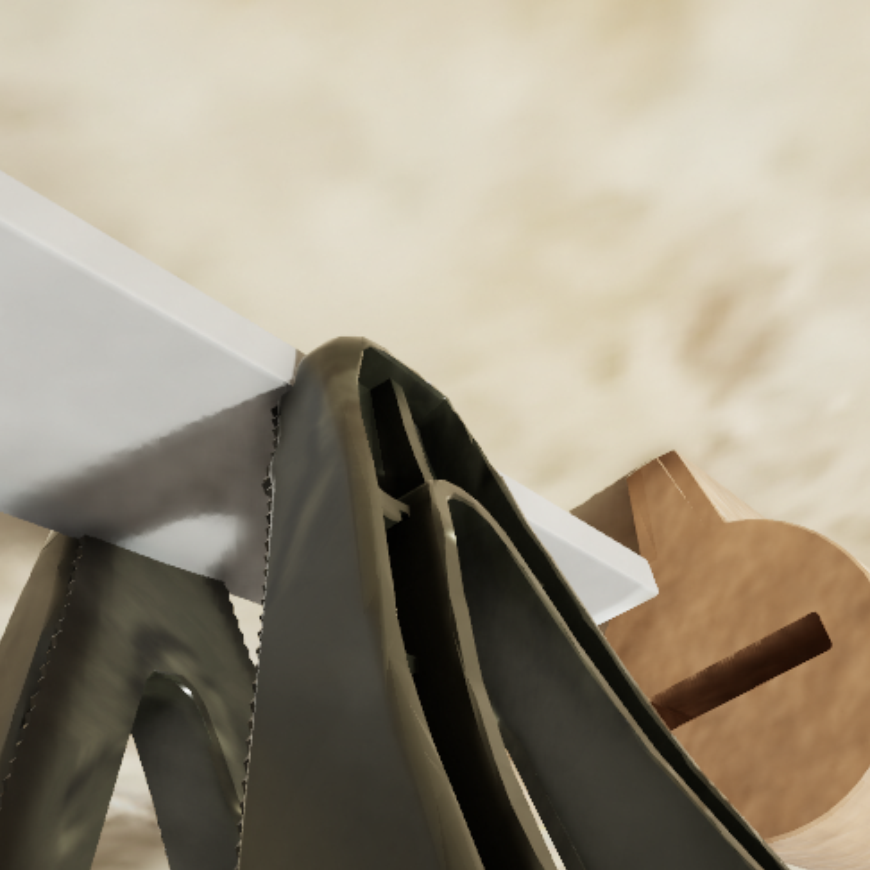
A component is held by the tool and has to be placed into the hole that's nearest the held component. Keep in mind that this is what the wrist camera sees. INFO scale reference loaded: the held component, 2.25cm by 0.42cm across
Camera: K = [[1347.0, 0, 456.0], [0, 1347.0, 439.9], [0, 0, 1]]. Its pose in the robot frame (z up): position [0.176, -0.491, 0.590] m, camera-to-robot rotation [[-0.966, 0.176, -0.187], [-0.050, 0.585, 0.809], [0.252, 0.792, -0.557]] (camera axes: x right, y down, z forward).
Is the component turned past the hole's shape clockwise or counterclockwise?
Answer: clockwise
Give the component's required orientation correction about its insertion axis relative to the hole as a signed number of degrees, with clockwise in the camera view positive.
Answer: -2°
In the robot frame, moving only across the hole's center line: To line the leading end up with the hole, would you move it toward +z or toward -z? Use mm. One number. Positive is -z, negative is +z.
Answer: -3.2
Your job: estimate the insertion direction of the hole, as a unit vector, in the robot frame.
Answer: [-0.63, 0.78, 0.00]
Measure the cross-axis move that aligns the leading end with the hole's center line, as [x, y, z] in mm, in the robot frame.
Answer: [-5.5, -4.5, 3.2]
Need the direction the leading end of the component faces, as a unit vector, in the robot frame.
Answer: [-0.61, 0.79, -0.04]
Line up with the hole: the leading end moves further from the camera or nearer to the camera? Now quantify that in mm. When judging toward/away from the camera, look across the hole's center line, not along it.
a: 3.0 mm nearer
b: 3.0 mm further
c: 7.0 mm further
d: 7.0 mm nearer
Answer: d
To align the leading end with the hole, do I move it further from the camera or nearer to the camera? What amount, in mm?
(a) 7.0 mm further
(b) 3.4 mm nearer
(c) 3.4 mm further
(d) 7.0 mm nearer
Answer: d
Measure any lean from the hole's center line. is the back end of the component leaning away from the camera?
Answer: no
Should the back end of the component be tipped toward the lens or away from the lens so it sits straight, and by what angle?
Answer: Away from the lens, 3°
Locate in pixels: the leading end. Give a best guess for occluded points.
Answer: (562, 623)
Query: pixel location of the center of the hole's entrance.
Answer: (736, 674)
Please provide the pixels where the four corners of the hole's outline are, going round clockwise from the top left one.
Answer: (645, 699), (816, 609), (833, 647), (659, 736)
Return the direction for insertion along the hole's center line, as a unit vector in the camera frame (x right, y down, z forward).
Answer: [0.57, 0.34, 0.75]
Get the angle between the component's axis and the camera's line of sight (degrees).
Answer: 32
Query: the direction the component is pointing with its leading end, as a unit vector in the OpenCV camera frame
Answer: [0.54, 0.33, 0.77]
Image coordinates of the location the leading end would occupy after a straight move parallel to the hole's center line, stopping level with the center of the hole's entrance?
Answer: (674, 676)
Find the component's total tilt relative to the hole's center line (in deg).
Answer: 3
